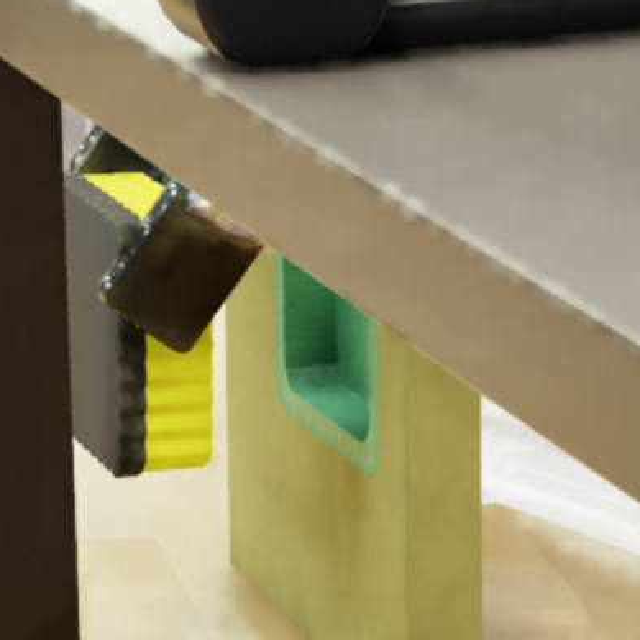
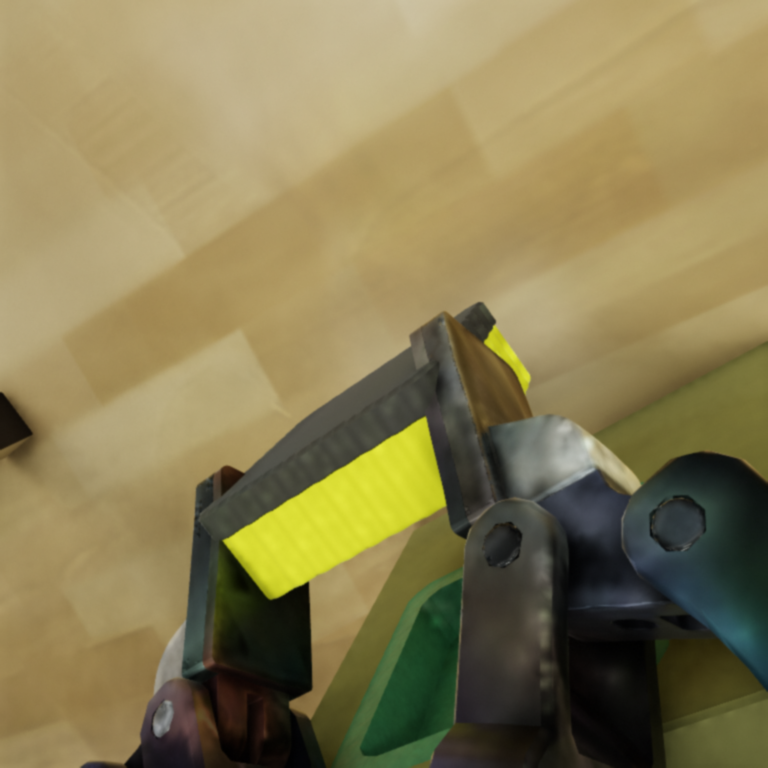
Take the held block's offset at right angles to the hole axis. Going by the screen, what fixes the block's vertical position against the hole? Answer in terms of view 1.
Bring it higher
